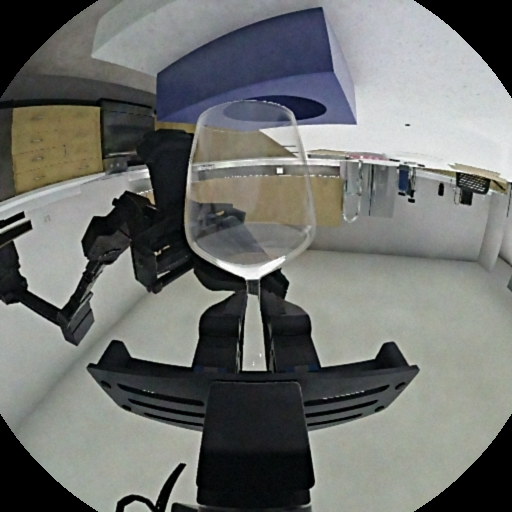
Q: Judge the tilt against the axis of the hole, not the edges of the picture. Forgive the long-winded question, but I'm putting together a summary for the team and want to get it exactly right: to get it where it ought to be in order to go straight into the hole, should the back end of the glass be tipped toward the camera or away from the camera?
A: Away
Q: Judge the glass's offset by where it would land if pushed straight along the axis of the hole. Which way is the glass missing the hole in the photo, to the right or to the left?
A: It's missing it to the left.
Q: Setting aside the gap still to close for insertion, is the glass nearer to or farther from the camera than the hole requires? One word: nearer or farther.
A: nearer
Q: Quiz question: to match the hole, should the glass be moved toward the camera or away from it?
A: Away from it
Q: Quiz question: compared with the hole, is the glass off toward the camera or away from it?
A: Toward it
